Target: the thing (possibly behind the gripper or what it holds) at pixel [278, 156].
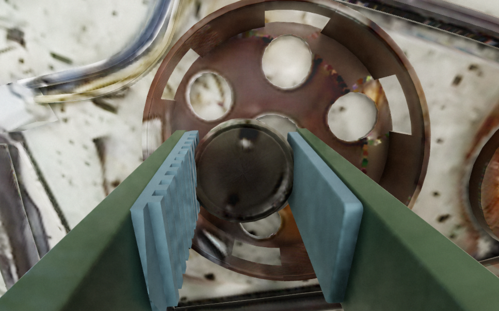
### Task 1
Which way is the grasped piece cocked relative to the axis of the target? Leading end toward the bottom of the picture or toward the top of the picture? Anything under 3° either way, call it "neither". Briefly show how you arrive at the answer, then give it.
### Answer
Leading end at [242, 165]
10 mm back along its center line: [243, 173]
If it were straight, that would be at [238, 172]
The difference has a component of 0.7 px toward the bottom of the picture
At about 3.16 px/mm, that's 0.7 / 3.16 = 0.2 mm
Its tail end leans asin(0.2 / 10) = 1° that way, so its leading end points toward the top of the picture
So: neither
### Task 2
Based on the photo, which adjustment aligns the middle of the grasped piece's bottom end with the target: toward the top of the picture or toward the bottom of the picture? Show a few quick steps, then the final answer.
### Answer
Leading end at [242, 165], target at [278, 156]
Gap along the axis ≈ 2.5 mm
Pushed straight in, it lands at [243, 163]
Its miss has a component of 8.2 px toward the bottom of the picture
Scale that way ≈ 2.78 px/mm
Offset = 8.2 / 2.78 = 2.9 mm
So: Up
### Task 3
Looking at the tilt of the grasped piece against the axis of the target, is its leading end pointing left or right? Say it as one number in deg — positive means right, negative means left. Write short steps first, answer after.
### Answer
Leading end at [242, 165]
10 mm back along its center line: [243, 173]
If it were straight, that would be at [238, 172]
The difference has a component of 4.4 px right
At about 3.26 px/mm, that's 4.4 / 3.26 = 1.3 mm
Its tail end leans asin(1.3 / 10) = 7° that way, so its leading end points left
So: -7
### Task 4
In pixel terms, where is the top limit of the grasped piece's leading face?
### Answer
[242, 117]
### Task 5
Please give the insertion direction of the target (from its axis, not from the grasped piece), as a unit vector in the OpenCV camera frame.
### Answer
[0.10, -0.23, 0.97]
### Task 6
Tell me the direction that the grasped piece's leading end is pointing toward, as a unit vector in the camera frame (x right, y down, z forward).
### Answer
[-0.04, -0.25, 0.97]
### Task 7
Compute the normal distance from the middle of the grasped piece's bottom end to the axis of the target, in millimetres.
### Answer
12.6
